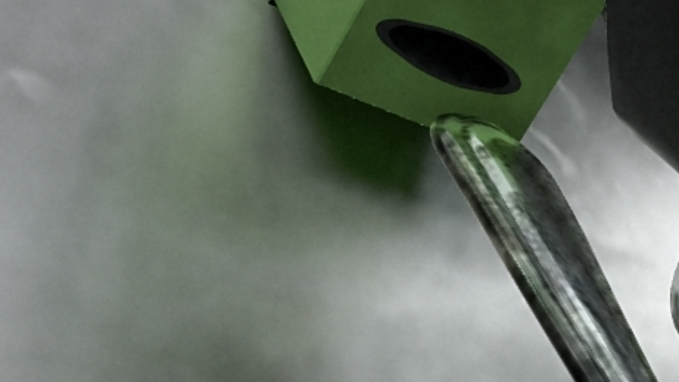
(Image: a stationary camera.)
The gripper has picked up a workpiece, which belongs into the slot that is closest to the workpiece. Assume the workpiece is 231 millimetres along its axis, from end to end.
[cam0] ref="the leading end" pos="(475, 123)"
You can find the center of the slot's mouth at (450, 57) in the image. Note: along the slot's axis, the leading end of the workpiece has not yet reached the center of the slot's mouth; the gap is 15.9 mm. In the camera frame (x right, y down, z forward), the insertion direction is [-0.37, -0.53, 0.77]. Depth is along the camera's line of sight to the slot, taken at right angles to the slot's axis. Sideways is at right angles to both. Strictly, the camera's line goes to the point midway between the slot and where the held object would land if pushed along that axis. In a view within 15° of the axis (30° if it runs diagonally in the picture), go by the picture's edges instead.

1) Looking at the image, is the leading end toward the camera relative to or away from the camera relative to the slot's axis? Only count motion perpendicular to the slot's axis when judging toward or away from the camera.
away
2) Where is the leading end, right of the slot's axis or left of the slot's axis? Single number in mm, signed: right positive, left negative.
-2.2
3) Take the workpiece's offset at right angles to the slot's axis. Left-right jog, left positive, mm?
-2.2 mm
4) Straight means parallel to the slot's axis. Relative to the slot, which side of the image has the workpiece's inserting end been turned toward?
Right
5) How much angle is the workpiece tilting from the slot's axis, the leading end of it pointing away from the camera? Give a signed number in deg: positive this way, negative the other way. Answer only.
-2
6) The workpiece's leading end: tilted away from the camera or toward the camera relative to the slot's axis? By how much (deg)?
toward, 2°
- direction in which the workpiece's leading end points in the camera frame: [-0.35, -0.57, 0.74]
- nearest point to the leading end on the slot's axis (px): (480, 104)
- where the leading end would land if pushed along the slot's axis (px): (445, 75)
